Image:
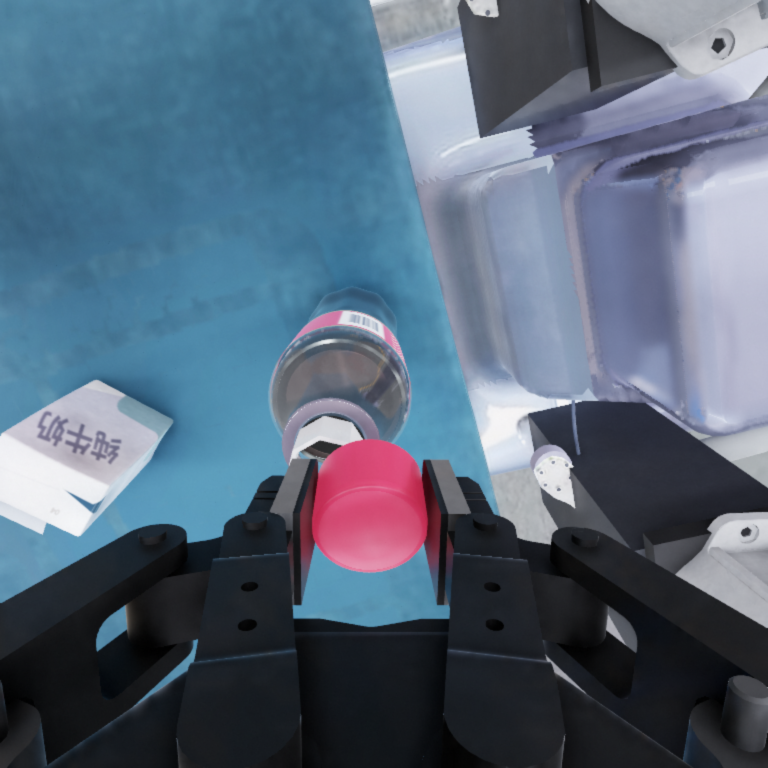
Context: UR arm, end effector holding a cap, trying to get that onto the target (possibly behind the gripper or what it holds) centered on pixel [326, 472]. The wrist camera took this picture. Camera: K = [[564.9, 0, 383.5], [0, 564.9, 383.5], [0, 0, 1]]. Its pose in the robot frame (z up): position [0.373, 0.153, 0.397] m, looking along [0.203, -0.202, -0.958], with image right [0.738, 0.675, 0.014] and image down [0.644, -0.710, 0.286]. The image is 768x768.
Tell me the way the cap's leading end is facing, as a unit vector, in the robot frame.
[-0.12, 0.12, -0.98]
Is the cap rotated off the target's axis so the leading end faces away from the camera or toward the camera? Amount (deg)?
toward, 10°
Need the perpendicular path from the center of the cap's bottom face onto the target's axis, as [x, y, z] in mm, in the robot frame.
[-8.5, -11.0, 0.0]
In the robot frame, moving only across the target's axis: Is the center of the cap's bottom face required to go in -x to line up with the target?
yes
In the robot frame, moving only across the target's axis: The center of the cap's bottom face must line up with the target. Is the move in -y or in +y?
-y
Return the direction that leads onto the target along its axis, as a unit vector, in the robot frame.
[0.00, 0.00, -1.00]
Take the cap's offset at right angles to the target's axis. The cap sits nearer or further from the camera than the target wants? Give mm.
Nearer, 4.0 mm.
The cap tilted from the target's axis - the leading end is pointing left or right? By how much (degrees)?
left, 2°
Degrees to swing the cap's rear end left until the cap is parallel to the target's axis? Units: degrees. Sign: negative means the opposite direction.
2
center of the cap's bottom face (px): (369, 483)
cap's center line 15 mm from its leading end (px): (369, 518)
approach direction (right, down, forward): [-0.01, -0.29, 0.96]
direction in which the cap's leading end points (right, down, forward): [-0.03, -0.45, 0.89]
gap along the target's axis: 12.5 mm
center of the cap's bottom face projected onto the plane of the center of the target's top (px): (370, 465)
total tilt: 10°
